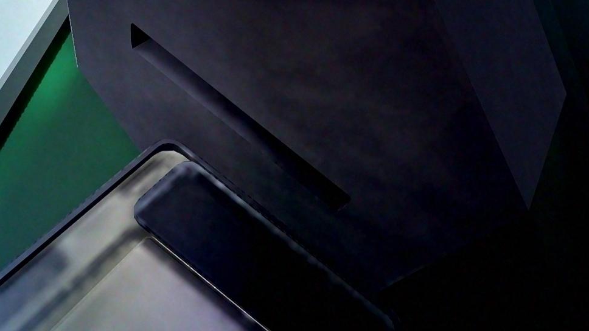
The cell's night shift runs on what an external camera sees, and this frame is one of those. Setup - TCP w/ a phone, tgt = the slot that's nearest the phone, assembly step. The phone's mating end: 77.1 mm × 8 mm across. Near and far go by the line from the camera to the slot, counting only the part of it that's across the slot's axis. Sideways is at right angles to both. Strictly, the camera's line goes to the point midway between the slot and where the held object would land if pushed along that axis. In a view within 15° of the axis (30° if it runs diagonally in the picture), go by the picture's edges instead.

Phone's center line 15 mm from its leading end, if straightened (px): [246, 273]
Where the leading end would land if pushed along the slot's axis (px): [317, 185]
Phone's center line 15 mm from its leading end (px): [246, 275]

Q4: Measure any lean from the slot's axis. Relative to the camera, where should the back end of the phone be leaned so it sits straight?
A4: Toward the camera
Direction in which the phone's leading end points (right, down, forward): [0.54, -0.63, 0.56]
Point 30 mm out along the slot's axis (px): [157, 186]
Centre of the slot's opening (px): [235, 118]
